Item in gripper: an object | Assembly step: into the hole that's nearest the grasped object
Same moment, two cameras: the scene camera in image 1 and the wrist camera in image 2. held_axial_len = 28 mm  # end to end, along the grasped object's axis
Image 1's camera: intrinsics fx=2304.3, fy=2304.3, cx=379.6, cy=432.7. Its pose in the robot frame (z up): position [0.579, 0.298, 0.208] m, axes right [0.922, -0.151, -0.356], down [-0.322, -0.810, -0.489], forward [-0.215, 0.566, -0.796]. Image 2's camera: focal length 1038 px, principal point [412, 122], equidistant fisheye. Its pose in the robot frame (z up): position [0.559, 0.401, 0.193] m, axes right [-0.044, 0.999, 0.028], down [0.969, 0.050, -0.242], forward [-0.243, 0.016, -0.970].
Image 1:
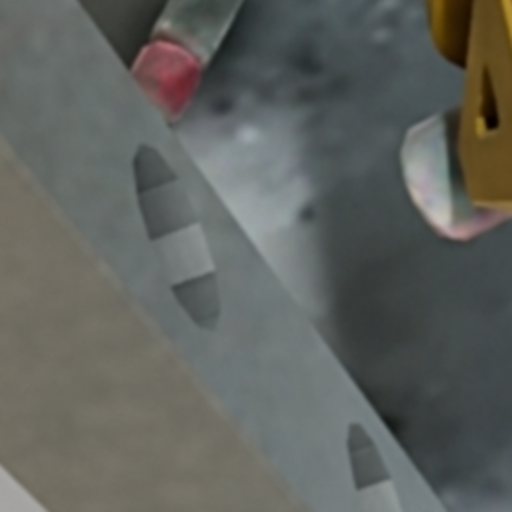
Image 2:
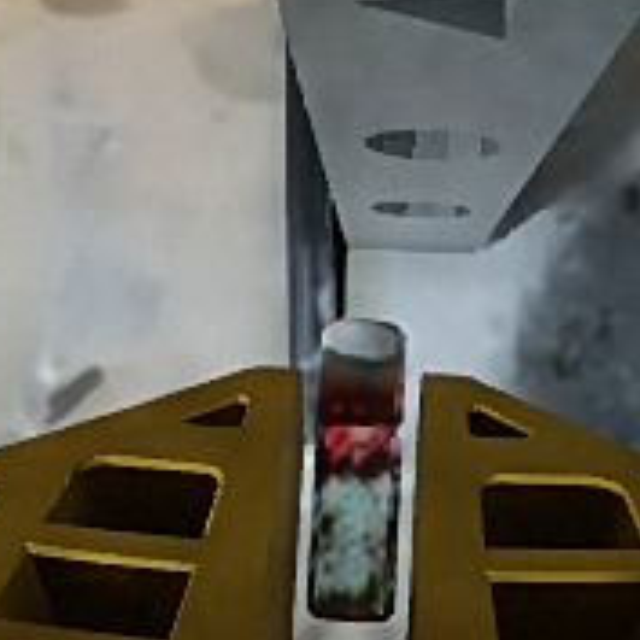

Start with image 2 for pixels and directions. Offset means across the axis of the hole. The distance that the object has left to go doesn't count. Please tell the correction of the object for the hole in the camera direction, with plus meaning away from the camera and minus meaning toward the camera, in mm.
+2.3 mm
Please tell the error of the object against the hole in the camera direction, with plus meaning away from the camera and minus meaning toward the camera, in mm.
-2.3 mm
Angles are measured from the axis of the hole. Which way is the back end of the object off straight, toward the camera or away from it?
Toward the camera, by 10°.
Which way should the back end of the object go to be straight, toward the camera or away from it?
Away from the camera, by 10°.
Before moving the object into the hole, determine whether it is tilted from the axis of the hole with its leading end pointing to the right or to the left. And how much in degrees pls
0°
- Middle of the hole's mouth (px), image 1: [177, 237]
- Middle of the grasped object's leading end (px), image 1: [424, 191]
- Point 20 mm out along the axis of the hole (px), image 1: [437, 139]
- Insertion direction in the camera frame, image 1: [-0.92, 0.32, 0.21]
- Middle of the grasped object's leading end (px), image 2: [365, 326]
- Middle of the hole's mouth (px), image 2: [433, 146]
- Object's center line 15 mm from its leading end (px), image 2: [357, 480]
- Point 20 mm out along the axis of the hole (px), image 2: [425, 342]
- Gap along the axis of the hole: 18.8 mm
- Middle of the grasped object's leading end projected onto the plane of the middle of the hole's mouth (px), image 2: [375, 138]
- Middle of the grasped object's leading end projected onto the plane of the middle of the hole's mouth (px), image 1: [172, 284]
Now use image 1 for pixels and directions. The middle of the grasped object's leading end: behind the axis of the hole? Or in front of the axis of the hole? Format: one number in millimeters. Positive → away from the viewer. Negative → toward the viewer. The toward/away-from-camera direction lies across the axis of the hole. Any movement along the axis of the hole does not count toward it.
-5.6
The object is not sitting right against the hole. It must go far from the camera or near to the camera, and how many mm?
Far from the camera, by 5.6 mm.
